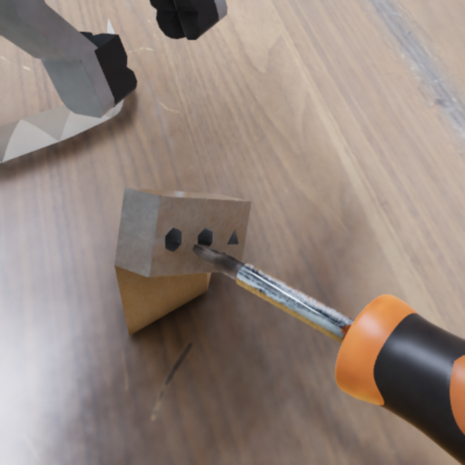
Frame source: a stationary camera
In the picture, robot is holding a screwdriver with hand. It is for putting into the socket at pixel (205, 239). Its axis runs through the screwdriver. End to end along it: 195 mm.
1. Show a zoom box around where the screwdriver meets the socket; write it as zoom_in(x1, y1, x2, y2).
zoom_in(140, 180, 270, 310)
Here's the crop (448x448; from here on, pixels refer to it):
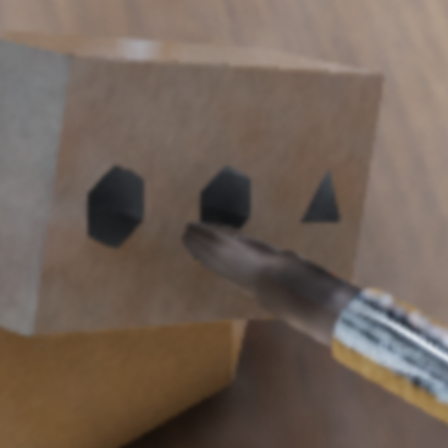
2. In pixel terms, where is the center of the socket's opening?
(225, 205)
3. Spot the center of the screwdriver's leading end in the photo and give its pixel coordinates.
(189, 230)
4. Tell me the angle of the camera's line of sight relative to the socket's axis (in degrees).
49 degrees
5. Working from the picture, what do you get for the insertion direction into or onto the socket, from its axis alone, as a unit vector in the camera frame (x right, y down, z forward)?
[-0.76, -0.20, 0.62]
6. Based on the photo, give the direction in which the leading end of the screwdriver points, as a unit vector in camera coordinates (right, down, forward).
[-0.73, -0.37, 0.57]
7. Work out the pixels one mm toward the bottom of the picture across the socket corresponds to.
8.9
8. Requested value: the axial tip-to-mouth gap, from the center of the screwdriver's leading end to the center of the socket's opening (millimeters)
4.3 mm
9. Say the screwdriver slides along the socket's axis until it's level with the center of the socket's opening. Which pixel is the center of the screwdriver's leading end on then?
(161, 222)
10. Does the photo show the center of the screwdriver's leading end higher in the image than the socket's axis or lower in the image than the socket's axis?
Lower
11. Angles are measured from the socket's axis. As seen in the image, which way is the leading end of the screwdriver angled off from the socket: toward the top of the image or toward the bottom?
top
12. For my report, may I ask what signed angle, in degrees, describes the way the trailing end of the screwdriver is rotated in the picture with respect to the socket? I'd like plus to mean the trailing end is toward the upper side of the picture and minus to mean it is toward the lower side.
-10°
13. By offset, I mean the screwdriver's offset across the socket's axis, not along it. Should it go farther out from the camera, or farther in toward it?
Farther out from the camera, 9.5 mm.
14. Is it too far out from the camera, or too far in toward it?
Too far in toward the camera, 9.5 mm.
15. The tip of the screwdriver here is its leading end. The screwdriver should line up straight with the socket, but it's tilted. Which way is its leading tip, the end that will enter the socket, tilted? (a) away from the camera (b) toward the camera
b
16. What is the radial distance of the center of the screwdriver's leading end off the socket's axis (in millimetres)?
10.2 mm
